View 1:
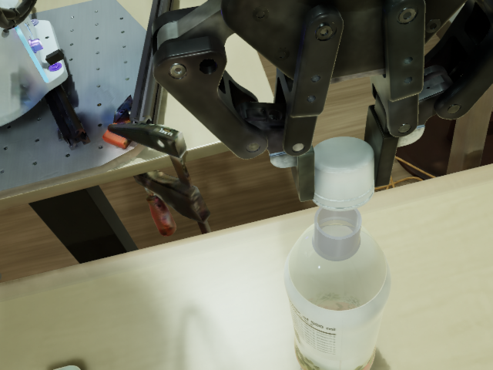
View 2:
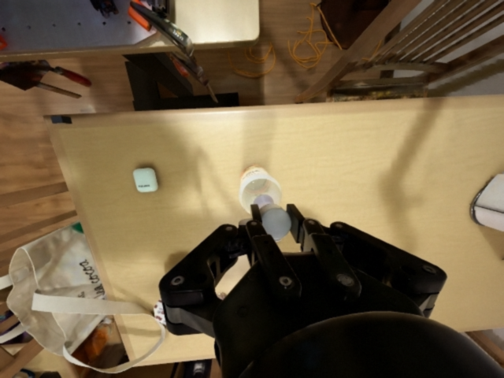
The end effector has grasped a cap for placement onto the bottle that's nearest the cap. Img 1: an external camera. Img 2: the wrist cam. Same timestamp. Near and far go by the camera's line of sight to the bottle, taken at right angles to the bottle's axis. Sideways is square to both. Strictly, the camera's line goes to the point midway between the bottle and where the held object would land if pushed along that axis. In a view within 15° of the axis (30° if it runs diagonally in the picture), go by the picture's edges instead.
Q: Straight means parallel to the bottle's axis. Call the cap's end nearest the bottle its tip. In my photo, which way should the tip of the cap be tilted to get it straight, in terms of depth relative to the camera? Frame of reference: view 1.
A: Away from the camera
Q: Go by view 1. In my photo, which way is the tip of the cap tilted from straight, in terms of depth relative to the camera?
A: Toward the camera
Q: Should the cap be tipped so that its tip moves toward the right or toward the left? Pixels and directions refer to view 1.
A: Its tip should move toward the left.
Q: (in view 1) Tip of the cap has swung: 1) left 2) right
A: 2
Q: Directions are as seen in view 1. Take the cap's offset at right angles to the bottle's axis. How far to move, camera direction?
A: 1.8 mm toward the camera.
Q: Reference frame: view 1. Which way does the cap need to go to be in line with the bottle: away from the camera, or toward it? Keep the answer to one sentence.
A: It needs to go toward the camera.
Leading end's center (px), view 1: x=341, y=191
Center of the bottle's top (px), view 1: x=338, y=219
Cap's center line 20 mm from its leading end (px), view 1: x=339, y=157
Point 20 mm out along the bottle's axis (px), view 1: x=338, y=196
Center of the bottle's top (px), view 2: x=266, y=211
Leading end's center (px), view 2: x=270, y=218
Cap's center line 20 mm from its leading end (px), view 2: x=274, y=222
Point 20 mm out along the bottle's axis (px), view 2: x=268, y=218
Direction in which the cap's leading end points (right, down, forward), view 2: [-0.06, -0.01, 1.00]
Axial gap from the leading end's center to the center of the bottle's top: 22.2 mm
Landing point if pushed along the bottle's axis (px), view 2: x=267, y=210
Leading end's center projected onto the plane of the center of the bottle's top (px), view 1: x=340, y=216
